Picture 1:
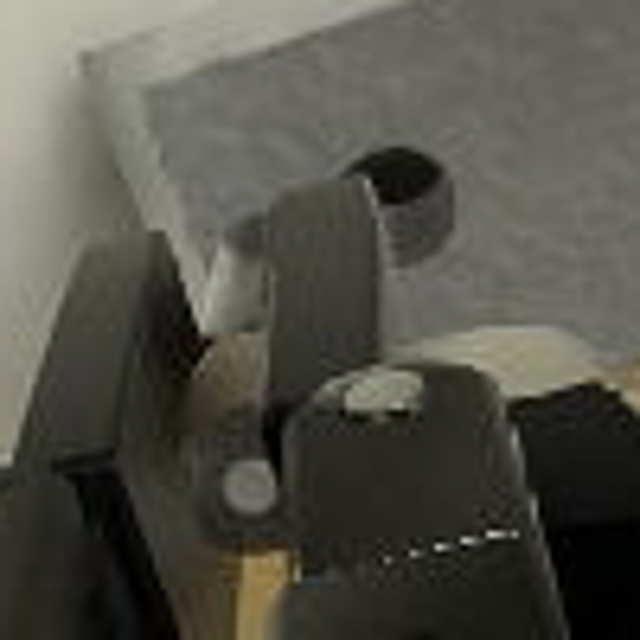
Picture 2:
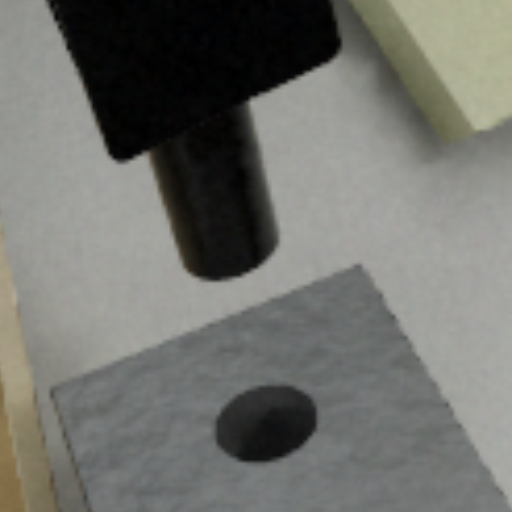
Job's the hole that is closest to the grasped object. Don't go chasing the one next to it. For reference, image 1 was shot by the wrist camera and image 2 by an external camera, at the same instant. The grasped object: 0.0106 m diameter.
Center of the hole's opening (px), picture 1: (395, 208)
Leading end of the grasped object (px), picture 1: (278, 269)
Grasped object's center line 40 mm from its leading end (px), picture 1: (254, 461)
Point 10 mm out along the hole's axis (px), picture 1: (396, 238)
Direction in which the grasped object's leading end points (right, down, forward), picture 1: [0.02, -0.36, 0.93]
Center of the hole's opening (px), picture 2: (265, 422)
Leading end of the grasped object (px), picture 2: (230, 246)
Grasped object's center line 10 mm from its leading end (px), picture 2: (208, 166)
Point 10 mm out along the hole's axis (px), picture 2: (249, 357)
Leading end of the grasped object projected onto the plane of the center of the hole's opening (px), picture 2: (257, 359)
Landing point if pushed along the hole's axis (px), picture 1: (285, 218)
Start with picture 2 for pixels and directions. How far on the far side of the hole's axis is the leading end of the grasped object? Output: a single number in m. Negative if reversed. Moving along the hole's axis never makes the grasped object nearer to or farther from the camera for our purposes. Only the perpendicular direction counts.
0.0099
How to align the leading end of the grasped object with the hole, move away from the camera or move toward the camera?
Toward
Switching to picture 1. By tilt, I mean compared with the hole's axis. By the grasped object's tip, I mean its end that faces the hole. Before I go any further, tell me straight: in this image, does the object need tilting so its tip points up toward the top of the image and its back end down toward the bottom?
No
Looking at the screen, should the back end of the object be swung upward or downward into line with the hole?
upward
